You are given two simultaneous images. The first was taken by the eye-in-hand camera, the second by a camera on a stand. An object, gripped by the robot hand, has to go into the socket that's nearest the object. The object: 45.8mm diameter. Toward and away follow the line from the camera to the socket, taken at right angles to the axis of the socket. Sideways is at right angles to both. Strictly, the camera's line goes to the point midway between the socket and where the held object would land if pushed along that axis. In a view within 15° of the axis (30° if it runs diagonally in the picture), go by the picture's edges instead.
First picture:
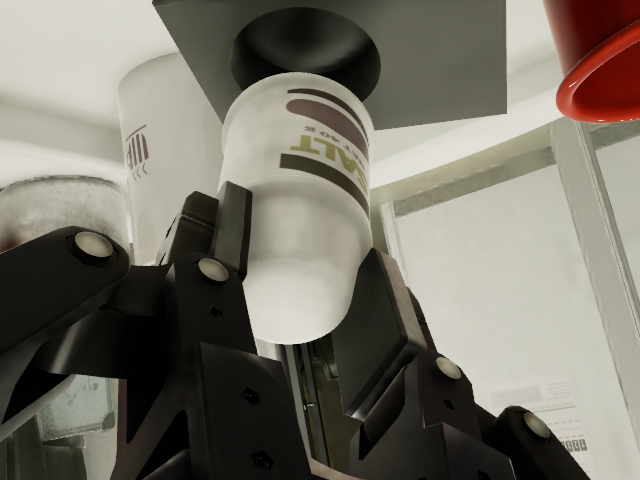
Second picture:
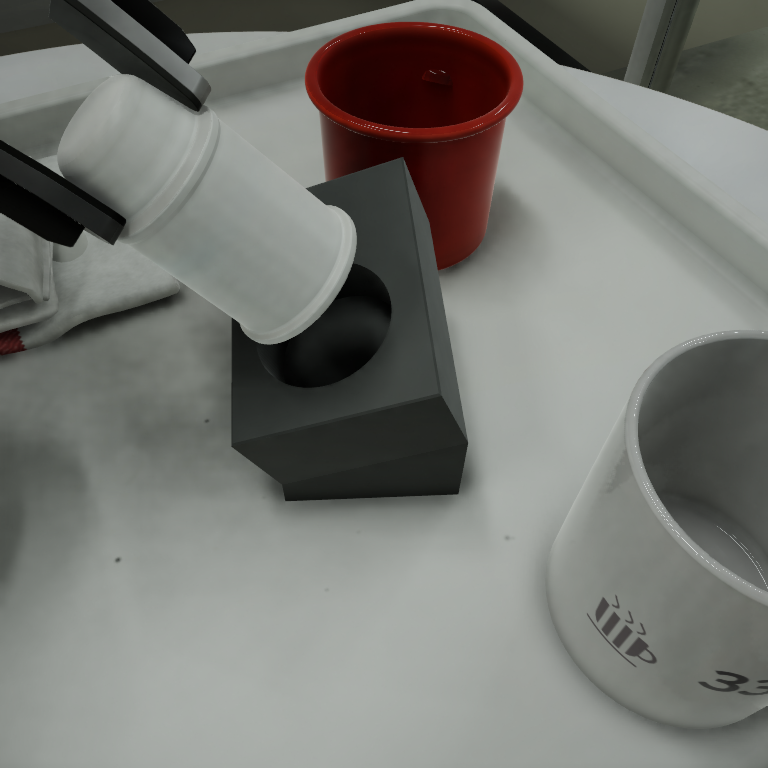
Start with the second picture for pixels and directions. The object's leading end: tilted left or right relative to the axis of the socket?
right
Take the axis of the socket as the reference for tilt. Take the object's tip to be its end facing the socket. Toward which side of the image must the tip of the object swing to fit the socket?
Left
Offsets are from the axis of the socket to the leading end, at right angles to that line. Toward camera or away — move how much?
3 mm away from the camera.
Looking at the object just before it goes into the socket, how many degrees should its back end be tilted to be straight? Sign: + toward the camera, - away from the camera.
+15°
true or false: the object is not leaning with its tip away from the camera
true
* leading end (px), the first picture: (298, 143)
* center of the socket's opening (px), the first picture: (305, 68)
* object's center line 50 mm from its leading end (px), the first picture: (289, 250)
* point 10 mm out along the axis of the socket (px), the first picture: (303, 92)
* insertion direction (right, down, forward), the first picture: [0.04, -0.87, 0.50]
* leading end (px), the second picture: (298, 275)
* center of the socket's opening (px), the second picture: (322, 322)
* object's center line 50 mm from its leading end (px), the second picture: (156, 169)
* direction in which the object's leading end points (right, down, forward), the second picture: [0.62, 0.43, 0.66]
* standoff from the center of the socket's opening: 27 mm
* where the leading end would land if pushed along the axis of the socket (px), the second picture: (332, 323)
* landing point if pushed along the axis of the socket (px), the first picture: (304, 76)
